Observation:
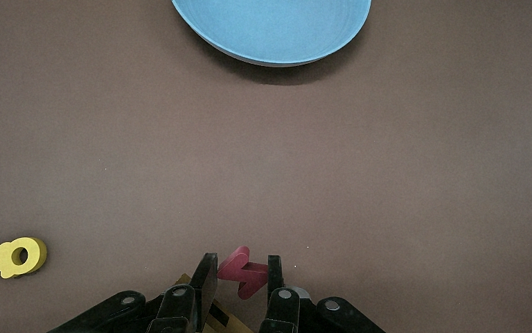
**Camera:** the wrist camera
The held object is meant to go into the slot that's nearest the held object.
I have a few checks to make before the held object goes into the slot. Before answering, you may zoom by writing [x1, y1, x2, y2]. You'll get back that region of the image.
[160, 213, 280, 333]
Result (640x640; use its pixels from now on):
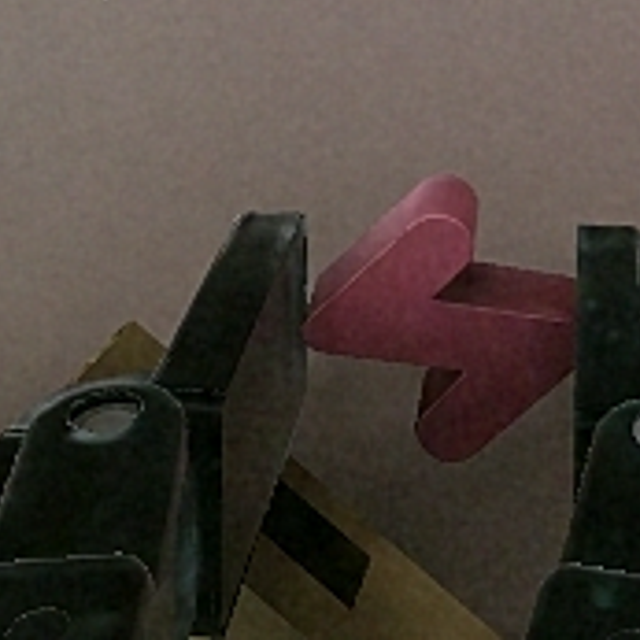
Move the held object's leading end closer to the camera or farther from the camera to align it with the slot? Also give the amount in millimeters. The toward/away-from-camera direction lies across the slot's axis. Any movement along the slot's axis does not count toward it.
Closer, 7.6 mm
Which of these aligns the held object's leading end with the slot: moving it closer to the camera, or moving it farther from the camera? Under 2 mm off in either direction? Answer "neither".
Closer
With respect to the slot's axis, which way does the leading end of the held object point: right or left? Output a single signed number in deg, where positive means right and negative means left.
-7
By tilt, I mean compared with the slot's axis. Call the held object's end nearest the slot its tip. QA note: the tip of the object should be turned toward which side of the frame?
Right
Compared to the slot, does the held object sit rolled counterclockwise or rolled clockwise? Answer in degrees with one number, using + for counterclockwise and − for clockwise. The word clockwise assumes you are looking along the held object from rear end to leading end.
12
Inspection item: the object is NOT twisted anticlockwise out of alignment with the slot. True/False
False
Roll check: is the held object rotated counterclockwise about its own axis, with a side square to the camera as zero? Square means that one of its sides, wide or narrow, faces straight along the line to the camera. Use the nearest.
Yes
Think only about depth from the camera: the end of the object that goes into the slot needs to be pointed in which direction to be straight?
Toward the camera
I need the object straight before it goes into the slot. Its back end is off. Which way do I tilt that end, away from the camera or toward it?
Away from the camera.
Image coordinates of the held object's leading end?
(376, 381)
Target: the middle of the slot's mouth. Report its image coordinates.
(270, 504)
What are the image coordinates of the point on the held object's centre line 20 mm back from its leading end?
(504, 266)
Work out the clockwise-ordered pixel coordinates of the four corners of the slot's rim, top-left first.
(195, 404), (372, 558), (351, 610), (163, 447)
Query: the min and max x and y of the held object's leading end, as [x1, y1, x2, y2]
[291, 293, 454, 472]
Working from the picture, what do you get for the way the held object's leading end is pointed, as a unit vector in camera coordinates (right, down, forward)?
[-0.70, 0.69, 0.18]
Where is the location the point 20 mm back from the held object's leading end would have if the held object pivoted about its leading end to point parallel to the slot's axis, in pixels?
(491, 243)
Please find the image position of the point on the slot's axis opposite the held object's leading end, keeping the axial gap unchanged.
(352, 406)
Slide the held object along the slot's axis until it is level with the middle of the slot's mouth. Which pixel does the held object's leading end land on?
(298, 474)
